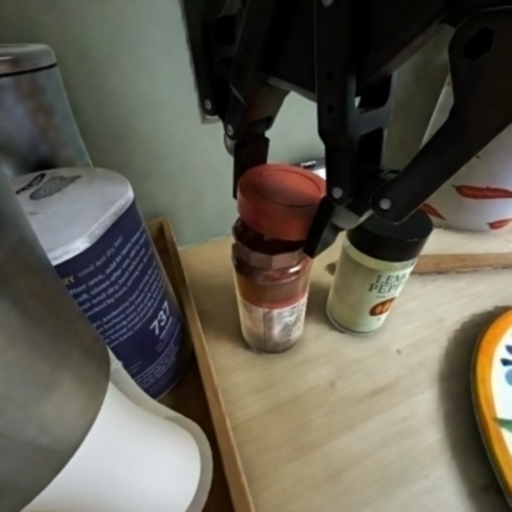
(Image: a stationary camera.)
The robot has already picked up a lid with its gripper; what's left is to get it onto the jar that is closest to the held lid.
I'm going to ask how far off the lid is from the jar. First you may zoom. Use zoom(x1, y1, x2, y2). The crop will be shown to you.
zoom(200, 120, 390, 310)
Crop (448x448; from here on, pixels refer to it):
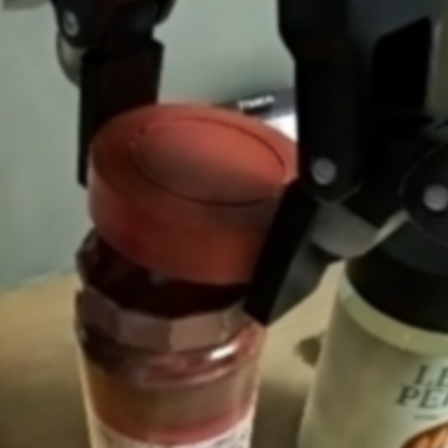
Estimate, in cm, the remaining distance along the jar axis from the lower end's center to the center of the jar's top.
1.09 cm
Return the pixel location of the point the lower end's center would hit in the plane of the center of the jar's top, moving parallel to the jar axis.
(195, 245)
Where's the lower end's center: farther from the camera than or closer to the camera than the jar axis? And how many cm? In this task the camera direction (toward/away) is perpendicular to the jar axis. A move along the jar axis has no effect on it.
0.43 cm farther
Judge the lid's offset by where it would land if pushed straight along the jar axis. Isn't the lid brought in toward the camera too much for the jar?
No
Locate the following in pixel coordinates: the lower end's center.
(196, 209)
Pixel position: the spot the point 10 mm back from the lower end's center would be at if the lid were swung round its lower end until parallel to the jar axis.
(198, 174)
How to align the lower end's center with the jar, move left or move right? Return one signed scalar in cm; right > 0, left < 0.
-0.66
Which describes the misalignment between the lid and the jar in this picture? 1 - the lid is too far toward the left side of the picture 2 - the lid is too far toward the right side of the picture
2
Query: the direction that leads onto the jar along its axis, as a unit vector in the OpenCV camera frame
[0.03, 0.73, 0.68]
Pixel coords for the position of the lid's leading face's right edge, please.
(304, 226)
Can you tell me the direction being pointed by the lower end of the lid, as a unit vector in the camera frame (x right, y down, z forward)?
[-0.12, 0.69, 0.71]
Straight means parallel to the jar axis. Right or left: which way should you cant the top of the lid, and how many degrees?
Left, 9 degrees
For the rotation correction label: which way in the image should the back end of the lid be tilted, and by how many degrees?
Left, 9°
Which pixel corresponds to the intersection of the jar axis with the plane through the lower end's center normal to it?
(169, 219)
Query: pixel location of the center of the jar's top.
(169, 254)
